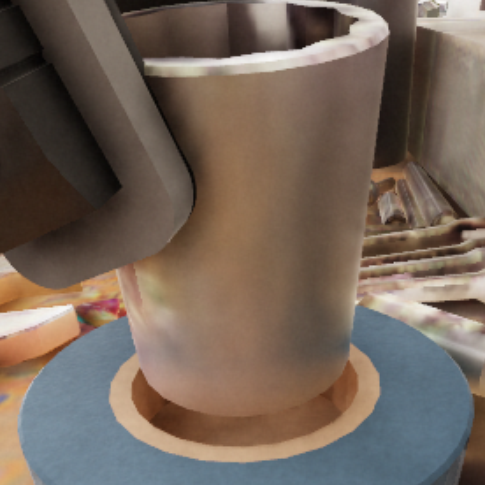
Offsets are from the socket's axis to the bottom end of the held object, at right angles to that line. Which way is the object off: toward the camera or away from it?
Away from the camera, 2.6 mm.
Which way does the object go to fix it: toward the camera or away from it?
Toward the camera, 2.6 mm.
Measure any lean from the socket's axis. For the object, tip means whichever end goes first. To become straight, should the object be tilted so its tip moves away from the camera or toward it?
It should be tilted so its tip moves toward the camera.
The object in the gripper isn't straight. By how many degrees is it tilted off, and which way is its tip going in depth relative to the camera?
7°, tip away from the camera
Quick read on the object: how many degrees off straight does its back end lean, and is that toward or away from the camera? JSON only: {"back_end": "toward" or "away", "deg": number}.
{"back_end": "toward", "deg": 7}
